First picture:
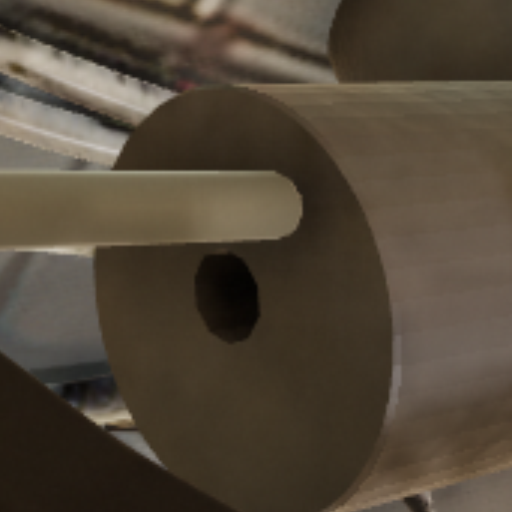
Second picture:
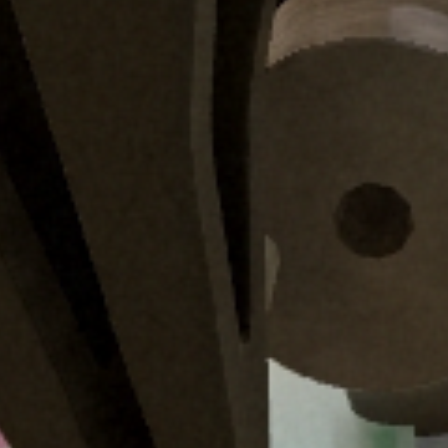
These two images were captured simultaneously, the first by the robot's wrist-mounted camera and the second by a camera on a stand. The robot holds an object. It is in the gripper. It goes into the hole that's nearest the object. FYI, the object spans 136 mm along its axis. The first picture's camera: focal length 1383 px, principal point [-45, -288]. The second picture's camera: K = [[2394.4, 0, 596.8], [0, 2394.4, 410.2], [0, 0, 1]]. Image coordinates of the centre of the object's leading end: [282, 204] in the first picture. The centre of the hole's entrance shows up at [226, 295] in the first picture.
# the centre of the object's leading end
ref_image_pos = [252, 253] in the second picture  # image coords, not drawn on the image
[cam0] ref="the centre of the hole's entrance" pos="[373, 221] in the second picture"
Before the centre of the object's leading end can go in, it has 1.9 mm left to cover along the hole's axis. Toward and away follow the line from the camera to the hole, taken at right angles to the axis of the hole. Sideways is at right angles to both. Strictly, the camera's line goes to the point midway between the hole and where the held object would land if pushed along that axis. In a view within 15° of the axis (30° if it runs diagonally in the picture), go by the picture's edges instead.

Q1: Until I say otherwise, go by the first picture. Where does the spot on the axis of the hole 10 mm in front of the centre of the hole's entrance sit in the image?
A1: [143, 306]

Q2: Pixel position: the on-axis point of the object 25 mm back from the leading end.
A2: [44, 208]

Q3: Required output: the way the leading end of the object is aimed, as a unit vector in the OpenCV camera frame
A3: [0.84, 0.17, 0.52]

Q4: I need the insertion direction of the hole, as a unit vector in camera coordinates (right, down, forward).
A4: [0.81, 0.14, 0.56]

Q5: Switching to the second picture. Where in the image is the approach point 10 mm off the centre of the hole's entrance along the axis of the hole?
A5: [367, 249]

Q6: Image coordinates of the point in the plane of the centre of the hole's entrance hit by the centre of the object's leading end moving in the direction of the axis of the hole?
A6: [254, 248]

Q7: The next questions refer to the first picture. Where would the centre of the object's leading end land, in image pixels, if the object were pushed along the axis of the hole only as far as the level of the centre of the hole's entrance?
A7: [296, 203]

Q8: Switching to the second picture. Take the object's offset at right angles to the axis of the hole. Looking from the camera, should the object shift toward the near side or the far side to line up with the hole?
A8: Near side

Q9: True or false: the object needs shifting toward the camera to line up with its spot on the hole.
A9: True

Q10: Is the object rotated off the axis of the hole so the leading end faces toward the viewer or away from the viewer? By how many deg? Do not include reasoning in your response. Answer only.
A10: toward, 3°

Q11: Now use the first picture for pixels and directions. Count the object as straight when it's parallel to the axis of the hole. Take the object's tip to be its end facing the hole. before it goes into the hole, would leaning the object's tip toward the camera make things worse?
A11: yes
